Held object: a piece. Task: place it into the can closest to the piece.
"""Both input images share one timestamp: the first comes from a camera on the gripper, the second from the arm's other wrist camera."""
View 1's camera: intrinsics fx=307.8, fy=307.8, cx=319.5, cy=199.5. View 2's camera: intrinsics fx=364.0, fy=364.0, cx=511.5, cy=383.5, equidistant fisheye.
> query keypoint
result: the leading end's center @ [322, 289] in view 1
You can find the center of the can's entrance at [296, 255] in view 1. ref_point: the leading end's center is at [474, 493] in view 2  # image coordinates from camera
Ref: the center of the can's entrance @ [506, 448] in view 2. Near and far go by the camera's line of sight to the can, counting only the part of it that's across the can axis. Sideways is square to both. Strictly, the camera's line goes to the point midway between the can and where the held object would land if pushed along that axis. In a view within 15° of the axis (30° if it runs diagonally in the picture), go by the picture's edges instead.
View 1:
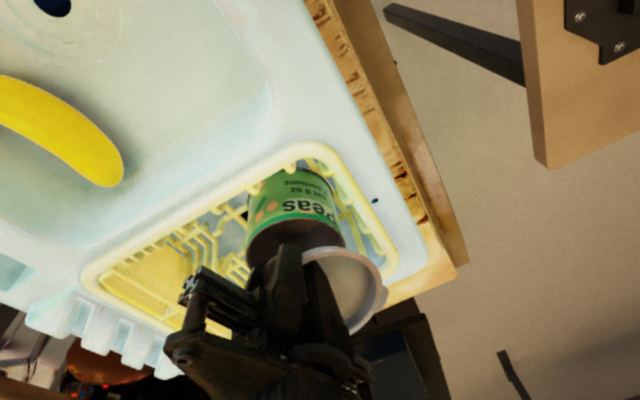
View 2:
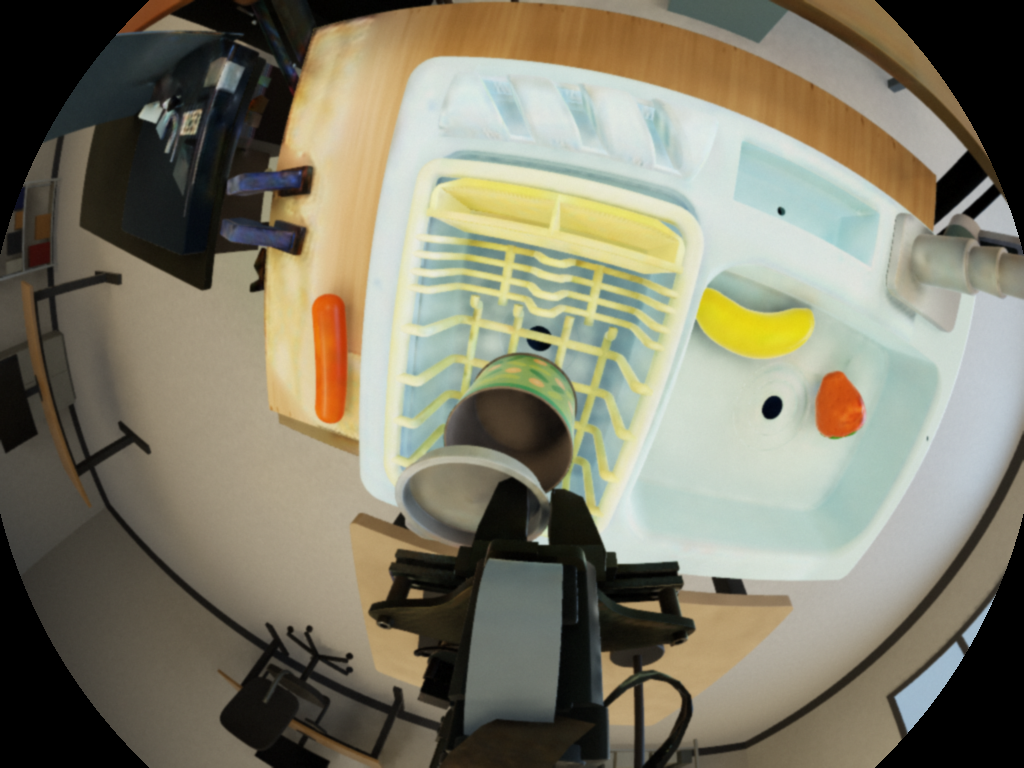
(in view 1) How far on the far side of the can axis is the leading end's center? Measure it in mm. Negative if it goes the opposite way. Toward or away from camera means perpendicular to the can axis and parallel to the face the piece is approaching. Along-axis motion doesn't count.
2
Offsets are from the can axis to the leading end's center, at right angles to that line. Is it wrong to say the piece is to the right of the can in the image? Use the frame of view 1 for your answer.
No
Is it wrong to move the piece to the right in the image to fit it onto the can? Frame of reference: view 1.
Yes
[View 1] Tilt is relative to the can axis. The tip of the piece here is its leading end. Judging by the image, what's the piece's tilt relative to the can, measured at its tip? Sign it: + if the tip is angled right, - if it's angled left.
-7.7°
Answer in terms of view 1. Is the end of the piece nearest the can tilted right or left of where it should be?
left
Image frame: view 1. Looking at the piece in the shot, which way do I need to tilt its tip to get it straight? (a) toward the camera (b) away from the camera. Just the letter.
a
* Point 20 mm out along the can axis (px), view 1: [299, 281]
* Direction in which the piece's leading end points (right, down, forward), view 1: [-0.25, -0.40, 0.88]
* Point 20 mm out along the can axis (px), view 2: [497, 470]
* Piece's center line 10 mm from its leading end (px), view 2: [470, 511]
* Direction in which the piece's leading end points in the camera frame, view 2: [0.08, -0.55, 0.83]
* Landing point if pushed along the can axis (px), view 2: [488, 462]
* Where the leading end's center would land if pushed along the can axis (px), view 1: [316, 255]
